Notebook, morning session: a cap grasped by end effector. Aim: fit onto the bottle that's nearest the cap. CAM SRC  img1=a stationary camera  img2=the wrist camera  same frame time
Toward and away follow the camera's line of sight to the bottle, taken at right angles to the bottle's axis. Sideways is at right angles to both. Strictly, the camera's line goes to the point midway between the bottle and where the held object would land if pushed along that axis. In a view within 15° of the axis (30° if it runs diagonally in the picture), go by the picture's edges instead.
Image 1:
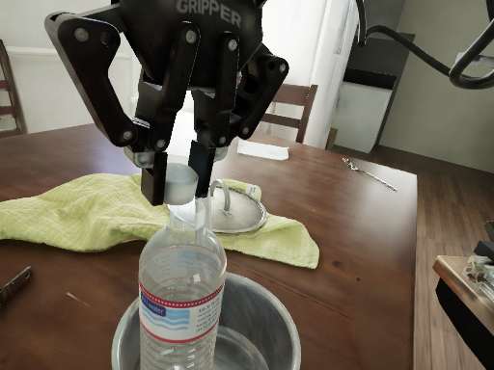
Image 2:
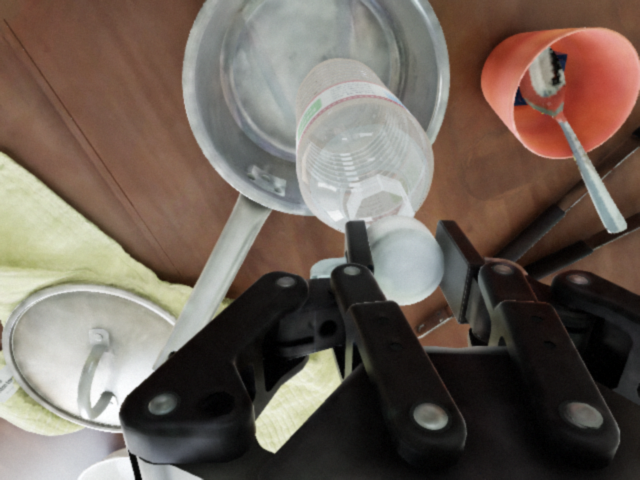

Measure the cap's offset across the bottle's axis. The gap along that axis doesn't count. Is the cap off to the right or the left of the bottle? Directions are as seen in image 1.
It's off to the left.
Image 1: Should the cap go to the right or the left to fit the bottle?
It should go to the right.
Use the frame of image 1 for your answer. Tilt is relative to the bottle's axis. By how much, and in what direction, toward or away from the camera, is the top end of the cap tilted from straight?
8.1° toward the camera
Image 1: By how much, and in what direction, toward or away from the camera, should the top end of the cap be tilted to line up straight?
8.1° away from the camera
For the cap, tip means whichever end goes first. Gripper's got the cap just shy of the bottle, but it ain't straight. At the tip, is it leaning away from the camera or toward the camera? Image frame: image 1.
Away
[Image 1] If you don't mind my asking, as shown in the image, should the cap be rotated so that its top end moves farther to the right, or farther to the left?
Its top end should move 7.0° farther to the left.
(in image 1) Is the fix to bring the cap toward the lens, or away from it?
Toward the lens, 8.0 mm.
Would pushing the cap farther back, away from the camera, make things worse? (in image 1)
Yes
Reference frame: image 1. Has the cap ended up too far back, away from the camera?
Yes
